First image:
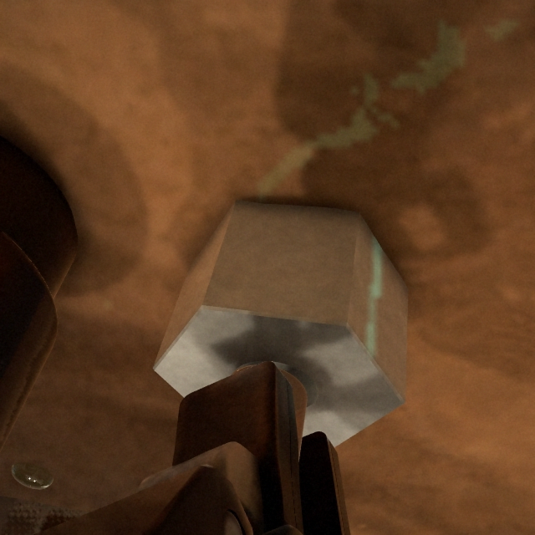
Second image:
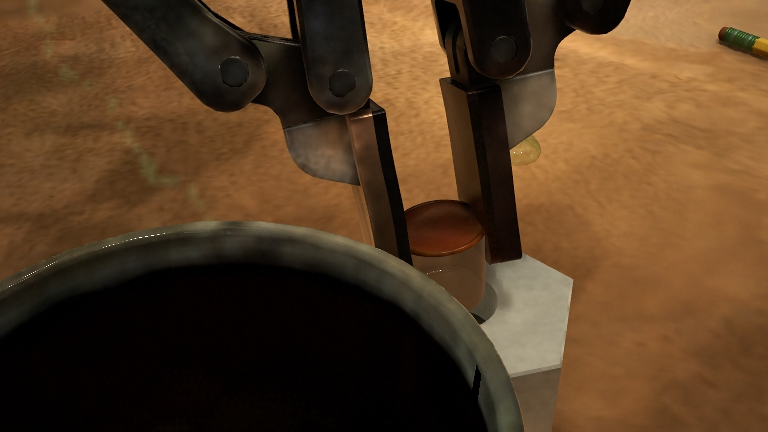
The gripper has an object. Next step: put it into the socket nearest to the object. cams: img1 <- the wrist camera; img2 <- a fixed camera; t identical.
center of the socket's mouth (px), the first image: (275, 386)
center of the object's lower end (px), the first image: (267, 389)
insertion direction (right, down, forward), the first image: [0.17, -0.71, 0.68]
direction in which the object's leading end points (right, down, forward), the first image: [0.18, -0.63, 0.75]
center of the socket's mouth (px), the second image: (453, 299)
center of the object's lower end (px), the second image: (444, 294)
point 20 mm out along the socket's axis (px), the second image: (457, 227)
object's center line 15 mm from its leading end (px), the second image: (439, 239)
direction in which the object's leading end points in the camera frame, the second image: [0.11, 0.83, 0.55]
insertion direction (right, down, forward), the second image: [0.01, 0.82, 0.57]
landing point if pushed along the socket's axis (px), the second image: (444, 301)
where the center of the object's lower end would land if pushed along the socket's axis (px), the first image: (269, 381)
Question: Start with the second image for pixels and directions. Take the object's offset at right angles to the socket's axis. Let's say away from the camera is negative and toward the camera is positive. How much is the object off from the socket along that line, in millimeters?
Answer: +0.9 mm
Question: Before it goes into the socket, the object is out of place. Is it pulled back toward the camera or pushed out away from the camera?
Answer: Pulled back
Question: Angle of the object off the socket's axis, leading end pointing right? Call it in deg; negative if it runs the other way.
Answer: 6
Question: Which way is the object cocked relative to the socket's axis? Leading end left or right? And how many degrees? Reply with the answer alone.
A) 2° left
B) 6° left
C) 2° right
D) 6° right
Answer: D
